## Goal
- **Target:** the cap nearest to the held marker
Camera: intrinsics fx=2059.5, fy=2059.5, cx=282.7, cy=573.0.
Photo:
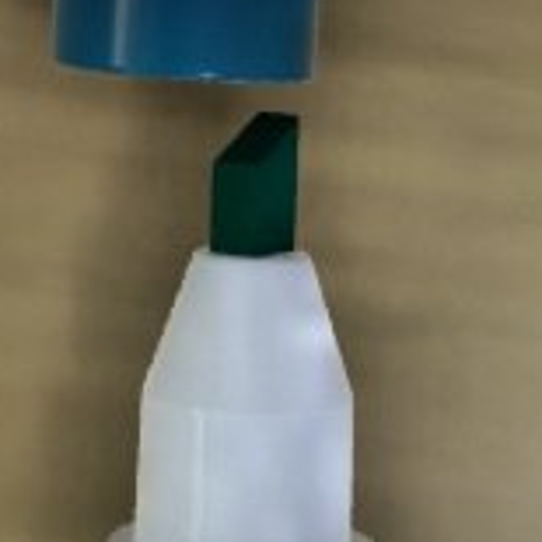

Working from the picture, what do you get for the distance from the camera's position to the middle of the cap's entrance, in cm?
11.9 cm

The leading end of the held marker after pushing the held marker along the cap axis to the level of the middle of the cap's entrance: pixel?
(267, 80)

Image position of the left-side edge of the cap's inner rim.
(66, 64)

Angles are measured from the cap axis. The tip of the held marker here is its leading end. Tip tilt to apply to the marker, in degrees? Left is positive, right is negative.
-2°

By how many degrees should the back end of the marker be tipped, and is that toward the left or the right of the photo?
2°, toward the left.

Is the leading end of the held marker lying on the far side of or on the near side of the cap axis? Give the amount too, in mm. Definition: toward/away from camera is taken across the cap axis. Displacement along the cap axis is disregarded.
Unclear from this view: somewhere between 12.0 mm to the near side and 3.0 mm to the far side. I'd look again from closer, or from another side.

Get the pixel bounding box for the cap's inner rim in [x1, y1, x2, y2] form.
[67, 62, 298, 82]

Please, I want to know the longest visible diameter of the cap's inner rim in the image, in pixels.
232

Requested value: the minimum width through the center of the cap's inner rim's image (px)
13

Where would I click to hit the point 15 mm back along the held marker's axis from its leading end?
(256, 380)

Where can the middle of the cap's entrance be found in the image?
(183, 72)

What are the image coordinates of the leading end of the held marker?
(265, 113)

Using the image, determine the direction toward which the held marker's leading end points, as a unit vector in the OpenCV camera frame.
[0.04, -0.96, -0.28]
